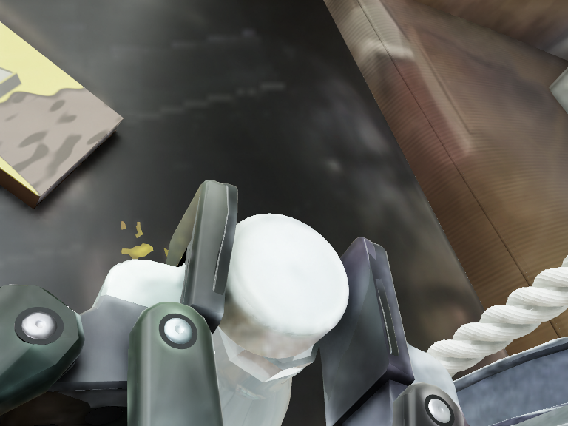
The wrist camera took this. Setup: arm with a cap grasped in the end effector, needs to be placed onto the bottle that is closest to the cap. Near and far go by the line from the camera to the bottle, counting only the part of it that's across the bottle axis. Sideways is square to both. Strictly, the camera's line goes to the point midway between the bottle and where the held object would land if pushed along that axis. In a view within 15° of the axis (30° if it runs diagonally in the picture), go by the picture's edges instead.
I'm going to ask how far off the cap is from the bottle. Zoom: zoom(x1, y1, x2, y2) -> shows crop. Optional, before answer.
zoom(120, 186, 360, 426)
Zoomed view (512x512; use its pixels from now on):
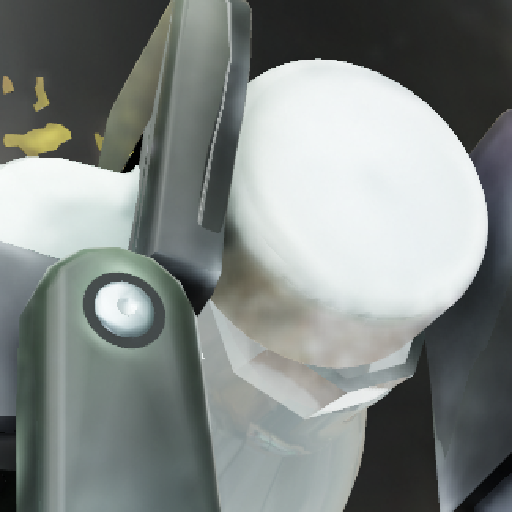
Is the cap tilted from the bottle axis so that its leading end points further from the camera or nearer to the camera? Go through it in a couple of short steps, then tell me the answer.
If it were straight, the cap would be seen about 42° from end-on
It's seen about 38° from end-on
Its back end leans 42 - 38 = 4° nearer to the camera, so its leading end points further from the camera
Final answer: Further
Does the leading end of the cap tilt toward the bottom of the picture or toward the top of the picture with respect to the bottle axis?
Down
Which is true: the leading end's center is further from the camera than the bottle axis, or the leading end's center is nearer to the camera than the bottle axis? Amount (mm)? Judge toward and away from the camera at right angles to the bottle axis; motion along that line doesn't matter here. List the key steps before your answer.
Leading end at [312, 234], bottle at [343, 282]
Gap along the axis ≈ 3.8 mm
Pushed straight on, it lands at [293, 249]
Its miss has a component of 20.2 px nearer to the camera
Scale that way ≈ 7.05 px/mm
Offset = 20.2 / 7.05 = 2.9 mm
Final answer: Nearer, 2.9 mm
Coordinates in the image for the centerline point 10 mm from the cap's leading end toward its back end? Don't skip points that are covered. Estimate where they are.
[354, 186]
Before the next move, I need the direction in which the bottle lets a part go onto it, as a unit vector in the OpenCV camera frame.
[-0.55, 0.52, 0.65]
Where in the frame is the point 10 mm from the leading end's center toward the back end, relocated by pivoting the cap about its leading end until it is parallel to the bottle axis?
[366, 191]
